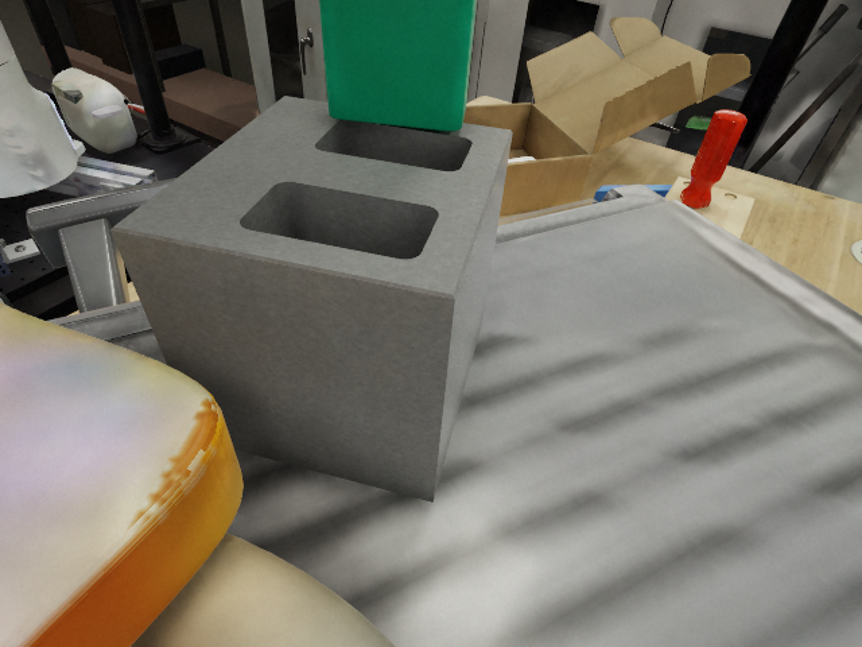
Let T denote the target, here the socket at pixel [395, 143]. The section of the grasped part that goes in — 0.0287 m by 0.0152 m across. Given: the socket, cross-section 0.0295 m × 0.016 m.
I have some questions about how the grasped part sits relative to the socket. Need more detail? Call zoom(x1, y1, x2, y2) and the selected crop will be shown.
zoom(220, 0, 540, 320)
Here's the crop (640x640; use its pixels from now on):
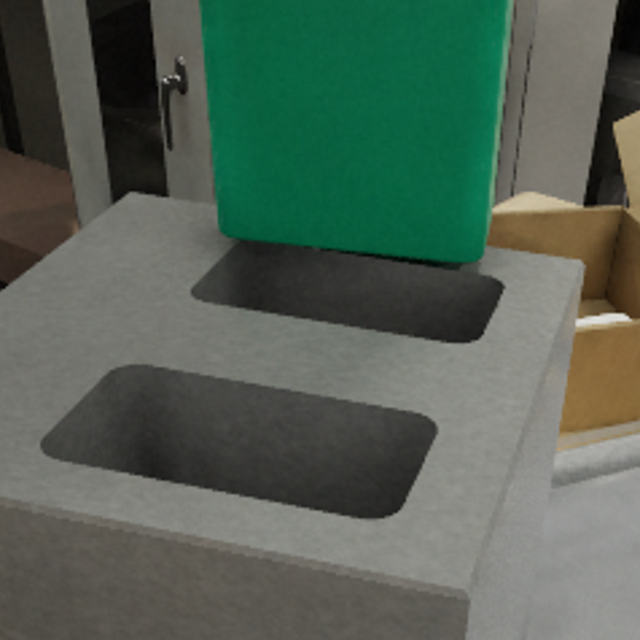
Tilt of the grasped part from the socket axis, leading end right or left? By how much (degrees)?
0 degrees
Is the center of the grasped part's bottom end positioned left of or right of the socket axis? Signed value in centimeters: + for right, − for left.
0.08
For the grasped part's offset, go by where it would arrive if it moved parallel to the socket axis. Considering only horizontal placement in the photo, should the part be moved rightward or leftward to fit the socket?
It should be moved leftward.
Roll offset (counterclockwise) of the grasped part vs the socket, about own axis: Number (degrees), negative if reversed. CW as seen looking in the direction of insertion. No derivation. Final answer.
7
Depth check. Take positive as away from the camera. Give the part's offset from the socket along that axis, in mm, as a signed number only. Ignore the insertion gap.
+14.7
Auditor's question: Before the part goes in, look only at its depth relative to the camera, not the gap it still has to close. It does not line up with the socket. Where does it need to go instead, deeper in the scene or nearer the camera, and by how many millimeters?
Nearer the camera, 14.7 mm
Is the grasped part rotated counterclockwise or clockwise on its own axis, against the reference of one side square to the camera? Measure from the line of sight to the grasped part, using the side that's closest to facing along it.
Clockwise
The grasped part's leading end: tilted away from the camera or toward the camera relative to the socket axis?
Away
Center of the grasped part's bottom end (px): [358, 223]
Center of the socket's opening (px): [350, 288]
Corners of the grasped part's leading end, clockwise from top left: [248, 182], [494, 208], [481, 267], [212, 238]
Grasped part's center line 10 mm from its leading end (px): [359, 127]
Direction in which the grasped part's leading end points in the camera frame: [-0.05, 0.71, 0.71]
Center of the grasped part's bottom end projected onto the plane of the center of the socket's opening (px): [358, 231]
